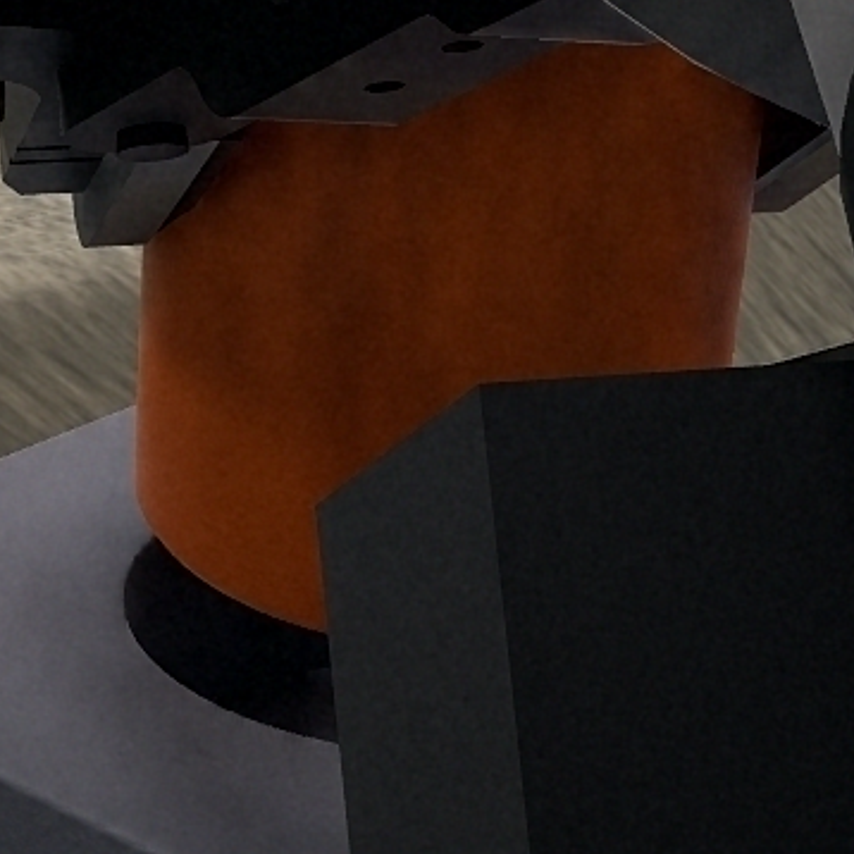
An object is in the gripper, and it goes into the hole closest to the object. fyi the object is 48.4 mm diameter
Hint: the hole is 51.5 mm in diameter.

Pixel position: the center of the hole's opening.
(444, 597)

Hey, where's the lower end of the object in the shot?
(423, 492)

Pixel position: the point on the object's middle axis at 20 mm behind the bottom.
(441, 281)

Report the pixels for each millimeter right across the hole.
12.1

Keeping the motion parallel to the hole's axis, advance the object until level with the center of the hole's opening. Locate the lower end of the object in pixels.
(421, 553)

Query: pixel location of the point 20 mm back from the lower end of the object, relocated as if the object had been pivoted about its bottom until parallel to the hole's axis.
(434, 269)

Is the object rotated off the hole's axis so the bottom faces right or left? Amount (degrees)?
2° left

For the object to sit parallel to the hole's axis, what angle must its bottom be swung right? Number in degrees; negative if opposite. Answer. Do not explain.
2

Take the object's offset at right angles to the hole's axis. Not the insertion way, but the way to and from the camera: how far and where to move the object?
8 mm closer to the camera

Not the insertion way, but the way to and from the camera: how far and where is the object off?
8 mm too far from the camera

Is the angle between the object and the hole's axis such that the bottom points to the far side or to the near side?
Far side

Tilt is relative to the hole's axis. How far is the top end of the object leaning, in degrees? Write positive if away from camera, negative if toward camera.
-6°
